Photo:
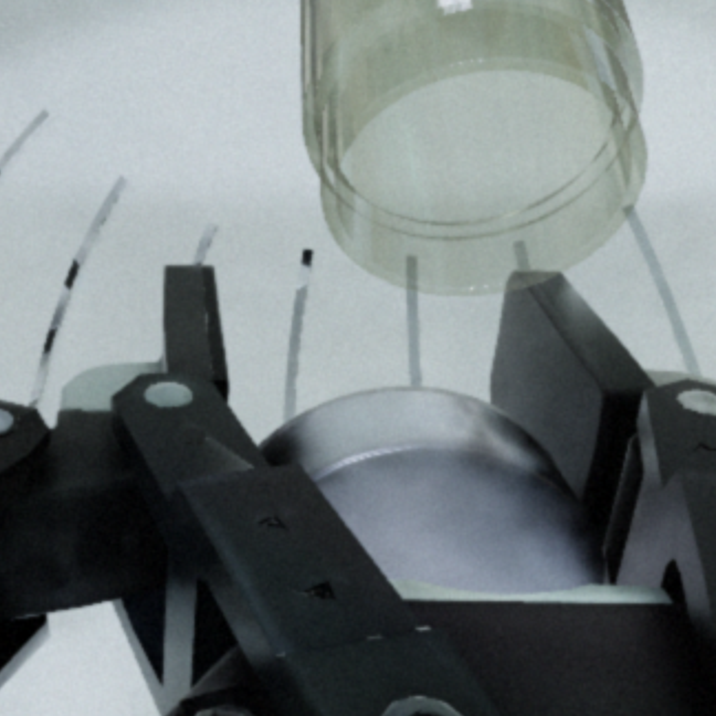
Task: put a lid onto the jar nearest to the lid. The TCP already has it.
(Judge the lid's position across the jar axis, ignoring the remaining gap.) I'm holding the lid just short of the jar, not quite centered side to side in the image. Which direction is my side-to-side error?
Leftward.

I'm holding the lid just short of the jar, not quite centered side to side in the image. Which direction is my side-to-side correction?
Rightward.

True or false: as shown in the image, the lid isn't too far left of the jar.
False

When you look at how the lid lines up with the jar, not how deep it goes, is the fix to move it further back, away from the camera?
No

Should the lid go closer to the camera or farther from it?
Closer

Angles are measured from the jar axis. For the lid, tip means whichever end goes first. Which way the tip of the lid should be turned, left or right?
It should be turned to the right.

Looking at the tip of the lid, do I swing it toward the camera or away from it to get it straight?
Toward

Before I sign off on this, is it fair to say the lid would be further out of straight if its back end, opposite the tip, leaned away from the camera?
No

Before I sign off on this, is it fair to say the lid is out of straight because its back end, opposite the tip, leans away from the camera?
No
